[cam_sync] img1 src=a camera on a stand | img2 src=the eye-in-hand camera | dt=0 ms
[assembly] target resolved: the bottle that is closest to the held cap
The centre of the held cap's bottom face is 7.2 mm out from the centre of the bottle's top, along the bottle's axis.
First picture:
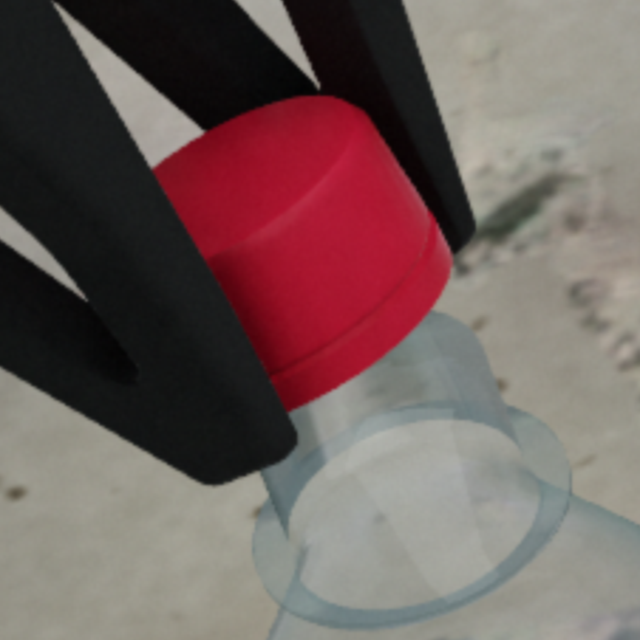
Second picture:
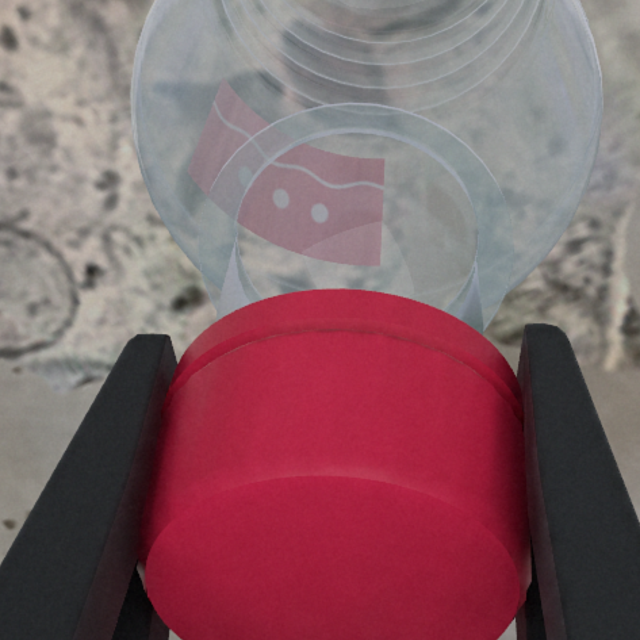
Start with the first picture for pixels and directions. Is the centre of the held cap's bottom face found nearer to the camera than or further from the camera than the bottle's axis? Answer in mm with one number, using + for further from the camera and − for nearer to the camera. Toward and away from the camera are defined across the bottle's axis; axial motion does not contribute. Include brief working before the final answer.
The first picture: leading end at (310, 329), bottle at (363, 390)
The second picture: leading end at (347, 414), bottle at (349, 333)
Let g be the gap along the axis, d the offset away from the first picture's camera, and s the offset to the right in the first picture
s ≈ -2.7 mm
In the first picture it looks 7.5 mm out along the axis: 0.8 g + 0.6 d = 7.5
In the second picture it looks 0.4 mm across the axis (right is positive): -0.6 d - 0.8 s = 0.4
Solving: g = 7.2 mm, d = 2.9 mm
=> 2.9
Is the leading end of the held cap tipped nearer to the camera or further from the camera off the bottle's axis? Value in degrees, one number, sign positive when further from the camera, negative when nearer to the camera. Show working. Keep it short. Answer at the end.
If it were straight, the held cap would be seen about 54° from end-on
It's seen about 67° from end-on
Its rear end leans 67 - 54 = 13° further from the camera, so its leading end points nearer to the camera
=> -13
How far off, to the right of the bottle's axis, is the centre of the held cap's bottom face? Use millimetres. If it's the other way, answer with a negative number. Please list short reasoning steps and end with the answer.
Leading end at (310, 329), bottle at (363, 390)
Gap along the axis ≈ 7.2 mm
Pushed straight on, it lands at (331, 383)
Its miss has a component of 27.3 px to the left
Scale that way ≈ 10.16 px/mm
Offset = 27.3 / 10.16 = 2.7 mm
=> -2.7
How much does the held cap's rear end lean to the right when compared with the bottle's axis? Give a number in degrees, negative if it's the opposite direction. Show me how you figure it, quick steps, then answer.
Leading end at (310, 329)
10 mm back along its center line: (260, 249)
If it were straight, that would be at (279, 252)
The difference has a component of 16.8 px to the left
At about 10.3 px/mm, that's 16.8 / 10.3 = 1.6 mm
Its rear end leans asin(1.6 / 10) = 9° that way, so its leading end points to the right
=> -9
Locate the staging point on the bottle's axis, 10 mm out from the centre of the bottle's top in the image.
(333, 314)
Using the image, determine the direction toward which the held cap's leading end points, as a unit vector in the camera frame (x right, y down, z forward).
[0.45, 0.77, 0.44]
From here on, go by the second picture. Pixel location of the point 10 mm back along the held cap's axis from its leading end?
(339, 509)
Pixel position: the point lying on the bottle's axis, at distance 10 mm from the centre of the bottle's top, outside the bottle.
(344, 394)
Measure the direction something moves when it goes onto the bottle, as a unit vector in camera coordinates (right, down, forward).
[-0.01, -0.38, 0.93]
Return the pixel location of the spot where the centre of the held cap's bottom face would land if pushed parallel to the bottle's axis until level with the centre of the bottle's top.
(350, 369)
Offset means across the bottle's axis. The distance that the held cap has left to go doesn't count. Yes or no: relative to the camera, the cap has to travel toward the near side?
Yes
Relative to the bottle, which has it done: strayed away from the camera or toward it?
away
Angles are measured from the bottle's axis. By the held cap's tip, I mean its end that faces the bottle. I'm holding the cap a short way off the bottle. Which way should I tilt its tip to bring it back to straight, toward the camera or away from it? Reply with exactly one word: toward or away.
away
